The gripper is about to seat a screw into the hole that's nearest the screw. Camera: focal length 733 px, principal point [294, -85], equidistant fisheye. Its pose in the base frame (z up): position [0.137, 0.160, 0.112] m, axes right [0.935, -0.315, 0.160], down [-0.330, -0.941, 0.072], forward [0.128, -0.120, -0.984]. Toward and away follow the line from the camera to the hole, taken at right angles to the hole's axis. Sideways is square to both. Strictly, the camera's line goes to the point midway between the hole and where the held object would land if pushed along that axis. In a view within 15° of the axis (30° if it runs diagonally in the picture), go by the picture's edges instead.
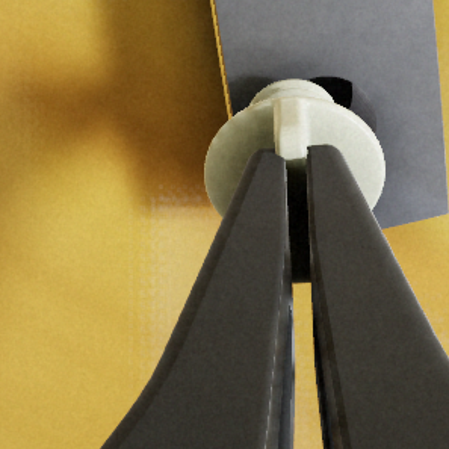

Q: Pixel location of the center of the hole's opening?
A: [323, 128]
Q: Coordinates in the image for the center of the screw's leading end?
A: [292, 113]
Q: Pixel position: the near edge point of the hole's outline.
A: [300, 82]
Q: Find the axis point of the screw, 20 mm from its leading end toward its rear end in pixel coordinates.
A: [298, 202]
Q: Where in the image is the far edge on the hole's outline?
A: [346, 170]
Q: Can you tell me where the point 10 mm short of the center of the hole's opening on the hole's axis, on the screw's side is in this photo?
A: [339, 155]
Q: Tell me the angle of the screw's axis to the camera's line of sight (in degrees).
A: 28°
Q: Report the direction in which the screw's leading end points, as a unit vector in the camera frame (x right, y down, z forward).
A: [-0.03, -0.22, 0.97]
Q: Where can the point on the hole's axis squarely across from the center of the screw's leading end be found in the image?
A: [327, 135]
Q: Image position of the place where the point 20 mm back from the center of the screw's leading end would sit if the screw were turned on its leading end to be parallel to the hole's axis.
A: [323, 176]
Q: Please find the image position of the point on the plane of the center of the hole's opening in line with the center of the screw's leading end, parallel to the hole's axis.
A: [289, 107]
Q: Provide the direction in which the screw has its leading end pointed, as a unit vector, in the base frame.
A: [0.17, 0.10, -0.98]
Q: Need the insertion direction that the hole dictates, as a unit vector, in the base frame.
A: [0.00, 0.00, -1.00]
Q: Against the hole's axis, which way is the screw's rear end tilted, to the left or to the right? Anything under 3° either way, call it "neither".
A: Left
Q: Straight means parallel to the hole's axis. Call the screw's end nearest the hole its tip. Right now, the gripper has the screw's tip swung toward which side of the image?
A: Right
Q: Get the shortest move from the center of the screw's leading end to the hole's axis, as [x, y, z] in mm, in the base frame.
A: [3.4, -4.6, 0.0]
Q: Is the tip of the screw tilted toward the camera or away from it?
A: toward
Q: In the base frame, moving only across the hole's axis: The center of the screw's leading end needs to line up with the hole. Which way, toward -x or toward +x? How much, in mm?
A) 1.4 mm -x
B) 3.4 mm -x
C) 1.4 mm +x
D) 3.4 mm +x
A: D
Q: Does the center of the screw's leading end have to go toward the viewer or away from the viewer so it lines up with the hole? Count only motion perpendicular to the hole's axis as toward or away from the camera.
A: Away
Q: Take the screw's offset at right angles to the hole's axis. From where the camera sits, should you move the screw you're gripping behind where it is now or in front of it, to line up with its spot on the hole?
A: Behind
